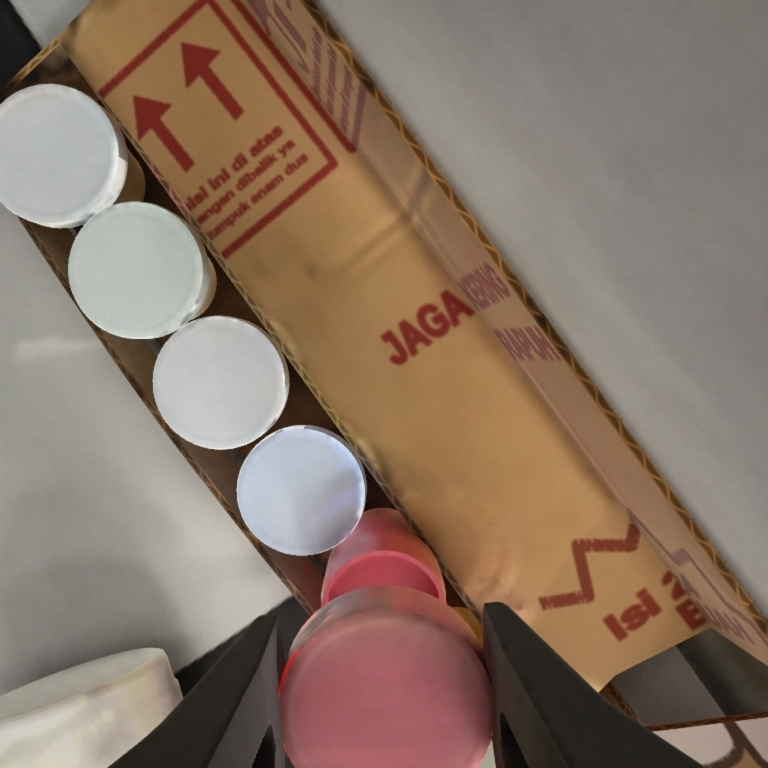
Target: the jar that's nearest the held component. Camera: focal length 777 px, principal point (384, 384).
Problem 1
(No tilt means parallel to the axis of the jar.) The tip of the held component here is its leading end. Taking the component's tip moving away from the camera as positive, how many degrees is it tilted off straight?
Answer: -3°

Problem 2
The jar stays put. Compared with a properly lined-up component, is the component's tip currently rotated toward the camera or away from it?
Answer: The tip is rotated 3° toward the camera.

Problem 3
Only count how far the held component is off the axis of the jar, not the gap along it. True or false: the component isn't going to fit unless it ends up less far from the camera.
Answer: False
